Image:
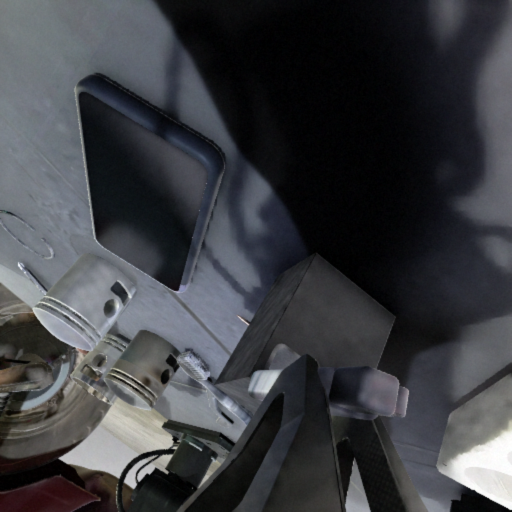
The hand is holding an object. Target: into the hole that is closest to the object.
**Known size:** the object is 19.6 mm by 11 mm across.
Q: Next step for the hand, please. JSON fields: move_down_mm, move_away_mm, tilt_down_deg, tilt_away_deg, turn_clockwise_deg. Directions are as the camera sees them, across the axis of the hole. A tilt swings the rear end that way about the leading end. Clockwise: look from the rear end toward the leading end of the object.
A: {"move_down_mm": -4.2, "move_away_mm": 15.2, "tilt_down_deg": -4, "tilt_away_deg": 4, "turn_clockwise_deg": 15}
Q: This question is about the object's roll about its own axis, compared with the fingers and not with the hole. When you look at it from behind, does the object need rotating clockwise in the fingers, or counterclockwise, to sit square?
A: clockwise
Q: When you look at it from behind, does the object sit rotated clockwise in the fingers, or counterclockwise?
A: counterclockwise
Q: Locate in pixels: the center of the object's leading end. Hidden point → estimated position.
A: [269, 389]
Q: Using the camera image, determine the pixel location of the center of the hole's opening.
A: [294, 374]
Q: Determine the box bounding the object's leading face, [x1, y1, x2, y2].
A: [247, 372, 290, 406]
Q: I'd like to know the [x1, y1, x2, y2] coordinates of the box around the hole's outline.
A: [265, 344, 321, 404]
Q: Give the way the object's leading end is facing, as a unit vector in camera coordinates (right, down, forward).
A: [-0.37, 0.25, 0.89]
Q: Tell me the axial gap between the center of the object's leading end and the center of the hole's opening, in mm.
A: 3.6
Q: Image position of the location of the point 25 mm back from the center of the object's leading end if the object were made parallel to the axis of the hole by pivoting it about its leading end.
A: [300, 384]
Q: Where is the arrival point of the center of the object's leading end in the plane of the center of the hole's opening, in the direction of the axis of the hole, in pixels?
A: [265, 390]
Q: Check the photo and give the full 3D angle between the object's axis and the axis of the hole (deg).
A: 6
